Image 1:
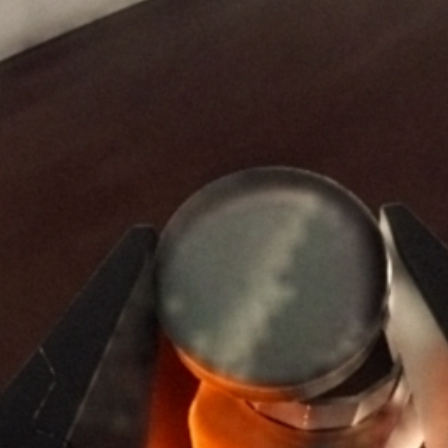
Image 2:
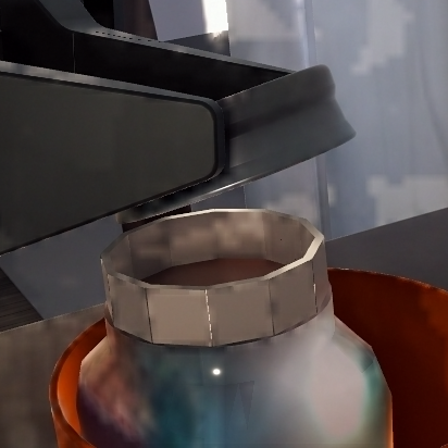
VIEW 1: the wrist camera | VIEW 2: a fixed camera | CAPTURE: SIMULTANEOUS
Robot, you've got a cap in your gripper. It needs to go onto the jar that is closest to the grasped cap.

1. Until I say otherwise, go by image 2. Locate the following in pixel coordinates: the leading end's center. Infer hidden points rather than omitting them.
(236, 179)
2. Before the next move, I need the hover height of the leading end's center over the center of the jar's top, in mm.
8.1 mm
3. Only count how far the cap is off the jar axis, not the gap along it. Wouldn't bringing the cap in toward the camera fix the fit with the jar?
Yes
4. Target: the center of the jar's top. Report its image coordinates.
(210, 245)
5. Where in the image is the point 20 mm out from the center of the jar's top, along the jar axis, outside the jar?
(196, 125)
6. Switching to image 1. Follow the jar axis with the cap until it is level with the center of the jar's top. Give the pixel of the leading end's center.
(271, 320)
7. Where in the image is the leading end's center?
(273, 294)
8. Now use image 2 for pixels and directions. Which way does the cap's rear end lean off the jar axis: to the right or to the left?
left
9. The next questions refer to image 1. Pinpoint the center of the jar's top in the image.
(319, 328)
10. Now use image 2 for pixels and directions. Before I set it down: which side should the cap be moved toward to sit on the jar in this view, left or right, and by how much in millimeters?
Left, 5.4 millimeters
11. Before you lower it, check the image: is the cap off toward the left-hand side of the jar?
No
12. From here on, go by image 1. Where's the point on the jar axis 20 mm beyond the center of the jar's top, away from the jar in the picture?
(332, 259)
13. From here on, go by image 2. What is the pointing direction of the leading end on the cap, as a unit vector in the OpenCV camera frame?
[0.35, 0.93, -0.05]
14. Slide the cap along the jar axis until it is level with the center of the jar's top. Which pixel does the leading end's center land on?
(241, 225)
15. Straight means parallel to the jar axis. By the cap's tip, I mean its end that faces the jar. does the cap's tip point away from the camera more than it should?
no
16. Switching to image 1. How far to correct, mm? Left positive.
-9.6 mm
